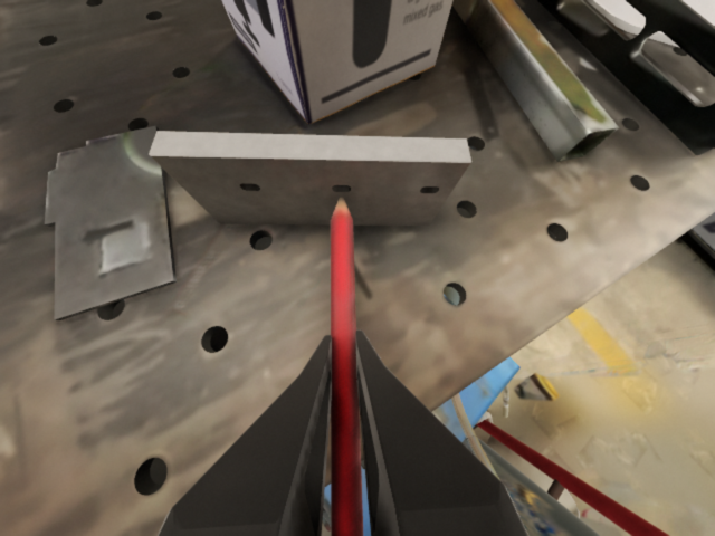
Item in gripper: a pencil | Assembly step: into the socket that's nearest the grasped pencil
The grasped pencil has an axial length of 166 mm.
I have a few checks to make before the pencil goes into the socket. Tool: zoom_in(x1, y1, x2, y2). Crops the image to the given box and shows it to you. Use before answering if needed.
zoom_in(270, 130, 390, 250)
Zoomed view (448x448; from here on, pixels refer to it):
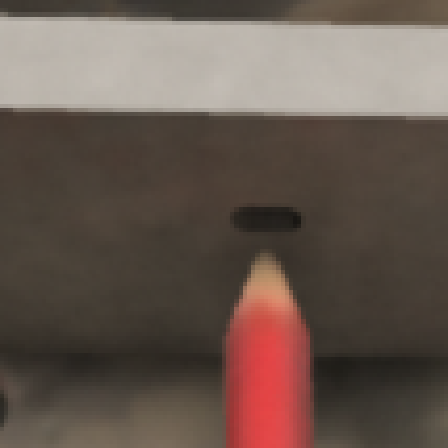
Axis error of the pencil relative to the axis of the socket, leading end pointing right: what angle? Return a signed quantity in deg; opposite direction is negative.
-1
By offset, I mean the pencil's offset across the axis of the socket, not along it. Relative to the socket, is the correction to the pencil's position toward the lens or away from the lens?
Toward the lens
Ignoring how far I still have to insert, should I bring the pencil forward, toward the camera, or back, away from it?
I should bring it forward.
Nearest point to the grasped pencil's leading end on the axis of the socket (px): (266, 236)
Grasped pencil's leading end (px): (266, 254)
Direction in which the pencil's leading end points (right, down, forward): [-0.04, -0.96, 0.29]
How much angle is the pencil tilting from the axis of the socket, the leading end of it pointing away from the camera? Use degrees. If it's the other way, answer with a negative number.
-2
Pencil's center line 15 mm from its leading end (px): (267, 339)
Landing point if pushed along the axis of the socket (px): (266, 238)
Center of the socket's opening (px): (266, 220)
